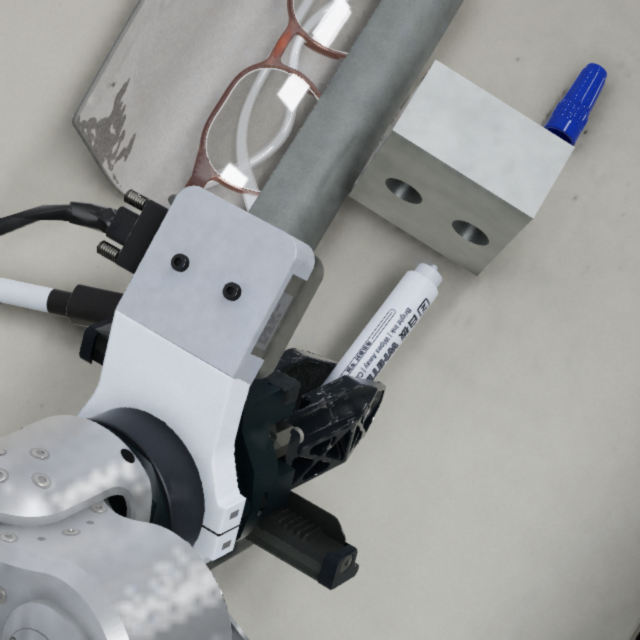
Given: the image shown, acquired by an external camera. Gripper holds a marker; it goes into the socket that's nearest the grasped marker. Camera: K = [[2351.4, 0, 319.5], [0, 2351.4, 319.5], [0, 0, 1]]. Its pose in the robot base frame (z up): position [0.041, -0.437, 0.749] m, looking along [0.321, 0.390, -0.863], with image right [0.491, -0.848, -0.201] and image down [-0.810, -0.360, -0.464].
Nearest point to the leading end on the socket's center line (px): (443, 277)
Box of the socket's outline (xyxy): [451, 220, 489, 245]
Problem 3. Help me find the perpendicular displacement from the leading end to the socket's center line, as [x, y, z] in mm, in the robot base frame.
[0.0, -1.9, -7.6]
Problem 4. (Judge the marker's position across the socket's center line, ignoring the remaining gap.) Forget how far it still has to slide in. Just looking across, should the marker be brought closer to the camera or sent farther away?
farther away
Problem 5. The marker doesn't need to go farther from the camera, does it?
Yes, it does.
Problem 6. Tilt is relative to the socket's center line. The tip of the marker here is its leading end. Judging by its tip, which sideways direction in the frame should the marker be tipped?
Left
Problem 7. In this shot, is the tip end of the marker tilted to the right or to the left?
It's tilted to the right.
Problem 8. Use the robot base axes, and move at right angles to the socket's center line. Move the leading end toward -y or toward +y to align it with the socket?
-y
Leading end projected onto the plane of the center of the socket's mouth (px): (462, 220)
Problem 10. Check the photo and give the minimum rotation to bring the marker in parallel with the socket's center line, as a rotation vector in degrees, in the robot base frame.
[0, -2, 6]
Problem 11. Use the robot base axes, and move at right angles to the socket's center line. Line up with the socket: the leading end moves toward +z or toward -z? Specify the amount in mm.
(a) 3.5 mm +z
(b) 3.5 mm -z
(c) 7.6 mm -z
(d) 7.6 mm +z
c
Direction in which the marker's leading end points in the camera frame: [0.58, -0.76, 0.31]
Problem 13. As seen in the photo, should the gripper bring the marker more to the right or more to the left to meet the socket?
It should bring it more to the right.
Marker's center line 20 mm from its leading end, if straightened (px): (408, 311)
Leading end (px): (435, 265)
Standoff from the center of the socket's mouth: 19.8 mm
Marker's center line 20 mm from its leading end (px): (403, 308)
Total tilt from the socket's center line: 5.9 degrees
